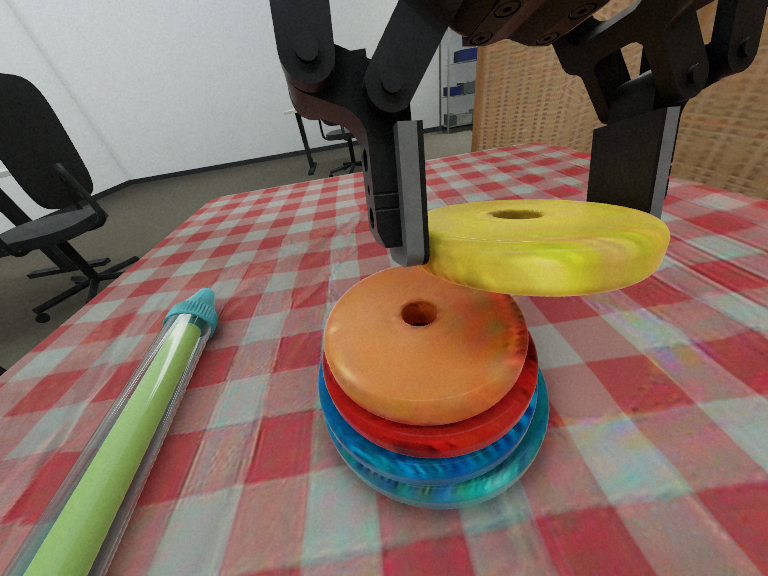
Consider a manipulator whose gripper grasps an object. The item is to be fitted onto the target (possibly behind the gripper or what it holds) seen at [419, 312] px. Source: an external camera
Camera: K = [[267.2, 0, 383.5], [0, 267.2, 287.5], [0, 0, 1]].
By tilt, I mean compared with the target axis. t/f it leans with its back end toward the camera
false
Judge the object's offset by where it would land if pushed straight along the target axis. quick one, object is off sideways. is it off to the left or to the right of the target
to the right
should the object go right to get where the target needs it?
no
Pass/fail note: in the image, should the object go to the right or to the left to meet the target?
To the left
